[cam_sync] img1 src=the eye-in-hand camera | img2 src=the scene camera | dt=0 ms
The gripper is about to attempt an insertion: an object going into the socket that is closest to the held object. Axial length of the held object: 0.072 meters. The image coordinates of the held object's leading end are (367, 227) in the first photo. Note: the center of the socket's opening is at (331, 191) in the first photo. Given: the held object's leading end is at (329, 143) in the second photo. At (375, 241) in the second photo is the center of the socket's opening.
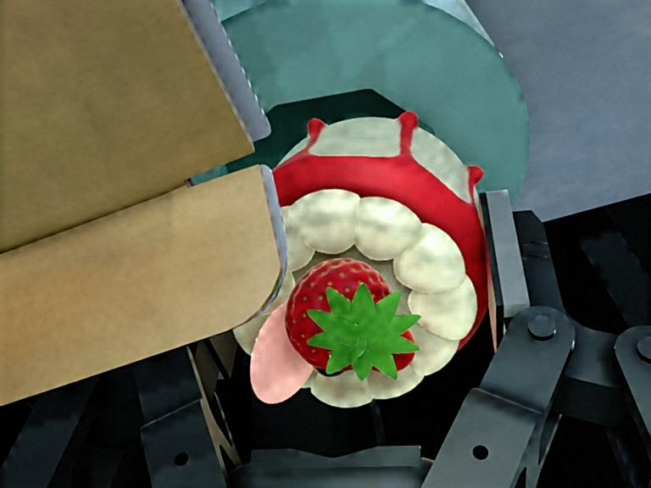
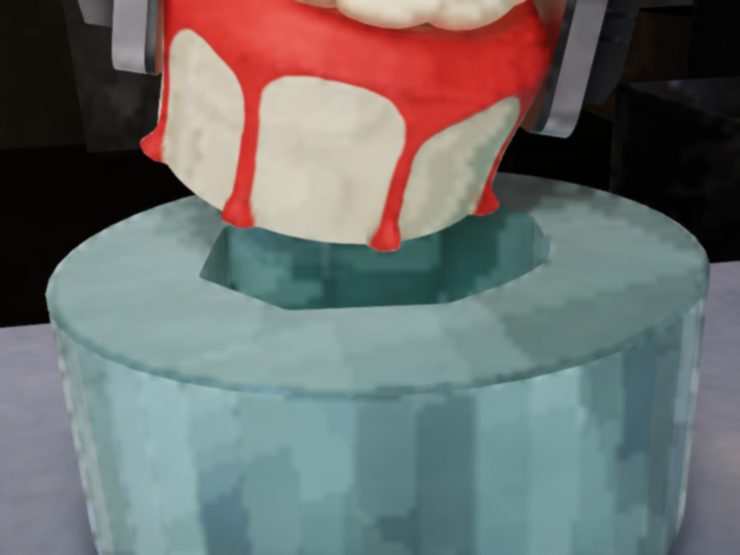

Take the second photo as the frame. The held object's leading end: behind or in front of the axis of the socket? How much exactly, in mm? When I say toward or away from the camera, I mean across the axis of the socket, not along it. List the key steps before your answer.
The second photo: leading end at (329, 143), socket at (375, 241)
The first photo: leading end at (367, 227), socket at (331, 191)
Let g be the gap along the axis, d the offset away from the second photo's camera, and s the offset to the right in the second photo
s ≈ -7.9 mm
In the second photo it looks 18.9 mm out along the axis: 0.95 g + 0.32 d + 0.01 s = 18.9
In the first photo it looks 12.1 mm out along the axis: 0.65 g + 0.76 d - 0.02 s = 12.1
Solving: g = 20.6 mm, d = -1.9 mm
Final answer: in front, 1.9 mm
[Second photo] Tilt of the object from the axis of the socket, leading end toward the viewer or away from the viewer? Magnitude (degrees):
away, 18°
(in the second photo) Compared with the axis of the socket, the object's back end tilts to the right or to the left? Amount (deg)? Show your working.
Leading end at (329, 143)
20 mm back along its center line: (348, 45)
If it were straight, that would be at (323, 34)
The difference has a component of 25.5 px to the right
At about 5.59 px/mm, that's 25.5 / 5.59 = 4.6 mm
Its back end leans asin(4.6 / 20) = 13° that way, so its leading end points to the left
Final answer: right, 13°
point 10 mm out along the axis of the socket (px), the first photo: (335, 213)
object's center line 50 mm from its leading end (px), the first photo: (347, 331)
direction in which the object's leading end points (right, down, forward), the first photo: [0.14, -0.48, 0.87]
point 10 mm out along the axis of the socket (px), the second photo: (373, 192)
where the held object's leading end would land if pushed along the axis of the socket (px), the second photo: (335, 245)
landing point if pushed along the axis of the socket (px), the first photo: (355, 182)
